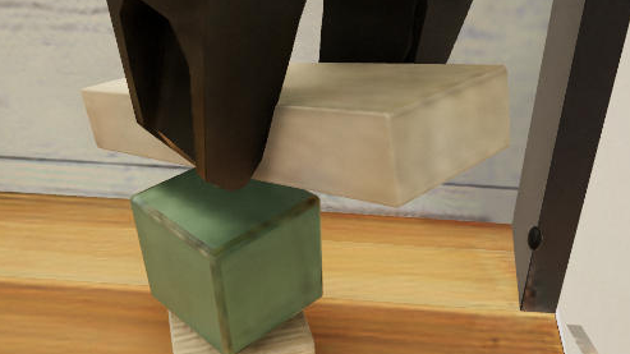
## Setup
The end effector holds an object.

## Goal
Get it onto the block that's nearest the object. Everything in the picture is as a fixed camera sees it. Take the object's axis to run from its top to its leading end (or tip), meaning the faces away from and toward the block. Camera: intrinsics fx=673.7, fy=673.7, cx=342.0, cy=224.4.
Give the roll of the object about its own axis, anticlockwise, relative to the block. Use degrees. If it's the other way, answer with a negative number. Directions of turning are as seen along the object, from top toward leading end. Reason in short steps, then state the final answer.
Across its leading end, its midline runs from (210, 171) to (323, 127)
Matched to the block, that would run from (209, 171) to (324, 127)
So it's rolled about 1° anticlockwise
Answer: 1
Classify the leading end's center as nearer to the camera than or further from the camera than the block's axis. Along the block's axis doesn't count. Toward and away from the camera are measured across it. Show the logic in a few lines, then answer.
Leading end at (271, 148), block at (224, 195)
Gap along the axis ≈ 12.6 mm
Pushed straight on, it lands at (274, 201)
Its miss has a component of 10.4 px nearer to the camera
Scale that way ≈ 2.62 px/mm
Offset = 10.4 / 2.62 = 4.0 mm
Answer: nearer
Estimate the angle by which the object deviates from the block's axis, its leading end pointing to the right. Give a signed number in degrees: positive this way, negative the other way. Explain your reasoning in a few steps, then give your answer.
Leading end at (271, 148)
10 mm back along its center line: (262, 98)
If it were straight, that would be at (268, 101)
The difference has a component of 5.3 px to the left
At about 5.28 px/mm, that's 5.3 / 5.28 = 1.0 mm
Its top leans asin(1.0 / 10) = 6° that way, so its leading end points to the right
Answer: 6
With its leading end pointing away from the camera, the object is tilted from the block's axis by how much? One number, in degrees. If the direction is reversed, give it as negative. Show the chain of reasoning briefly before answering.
If it were straight, the object would be seen about 61° from end-on
It's seen about 75° from end-on
Its top leans 75 - 61 = 14° further from the camera, so its leading end points nearer to the camera
Answer: -14
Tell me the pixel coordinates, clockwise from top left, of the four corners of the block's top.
(124, 195), (234, 146), (324, 194), (212, 257)
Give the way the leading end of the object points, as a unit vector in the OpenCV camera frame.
[0.14, 0.92, 0.38]
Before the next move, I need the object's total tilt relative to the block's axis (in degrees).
16 degrees
